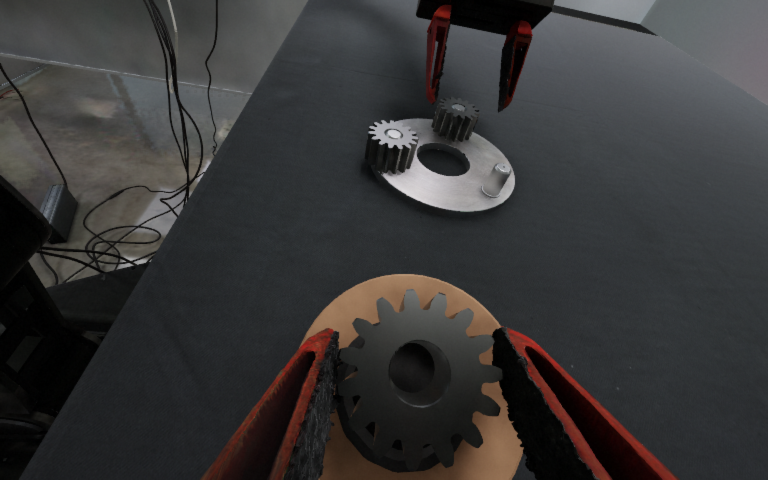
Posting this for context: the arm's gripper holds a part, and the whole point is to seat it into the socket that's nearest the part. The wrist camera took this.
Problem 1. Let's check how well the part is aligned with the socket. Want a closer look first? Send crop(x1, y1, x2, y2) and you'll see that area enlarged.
crop(300, 220, 560, 480)
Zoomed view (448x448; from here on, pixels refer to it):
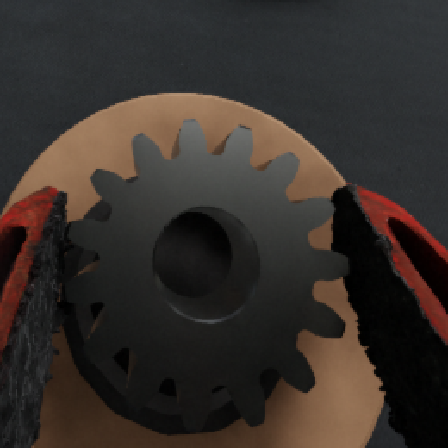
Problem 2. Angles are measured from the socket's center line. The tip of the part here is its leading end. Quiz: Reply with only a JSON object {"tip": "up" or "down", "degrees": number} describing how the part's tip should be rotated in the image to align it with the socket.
{"tip": "down", "degrees": 4}
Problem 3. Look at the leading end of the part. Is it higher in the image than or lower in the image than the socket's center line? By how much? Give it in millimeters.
6.8 mm higher
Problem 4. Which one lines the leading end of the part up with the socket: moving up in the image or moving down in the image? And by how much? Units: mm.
6.8 mm down
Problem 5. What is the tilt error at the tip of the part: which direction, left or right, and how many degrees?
Left, 7°
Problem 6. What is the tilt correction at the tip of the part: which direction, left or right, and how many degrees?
Right, 7°
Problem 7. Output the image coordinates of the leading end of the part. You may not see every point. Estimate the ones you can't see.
(191, 253)
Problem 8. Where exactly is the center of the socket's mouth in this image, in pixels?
(177, 290)
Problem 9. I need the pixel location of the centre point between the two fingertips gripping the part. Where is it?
(196, 211)
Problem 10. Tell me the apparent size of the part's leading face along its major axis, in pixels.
241
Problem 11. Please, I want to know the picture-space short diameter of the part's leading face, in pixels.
221
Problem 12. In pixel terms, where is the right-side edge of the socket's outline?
(284, 290)
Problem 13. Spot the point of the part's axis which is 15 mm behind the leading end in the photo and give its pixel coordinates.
(199, 258)
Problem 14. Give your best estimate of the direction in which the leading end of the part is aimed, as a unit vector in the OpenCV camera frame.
[0.00, 0.32, 0.95]
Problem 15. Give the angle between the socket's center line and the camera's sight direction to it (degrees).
4
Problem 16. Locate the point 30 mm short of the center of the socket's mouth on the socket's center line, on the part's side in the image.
(164, 298)
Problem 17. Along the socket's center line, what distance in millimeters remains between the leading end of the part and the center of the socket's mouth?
Unclear when looking along the axis: roughly 4 to 17 mm. A look from the side would help.
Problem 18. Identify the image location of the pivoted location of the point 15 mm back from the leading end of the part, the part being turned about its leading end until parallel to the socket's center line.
(188, 251)
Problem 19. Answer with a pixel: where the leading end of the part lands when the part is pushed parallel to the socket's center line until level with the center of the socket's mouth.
(193, 254)
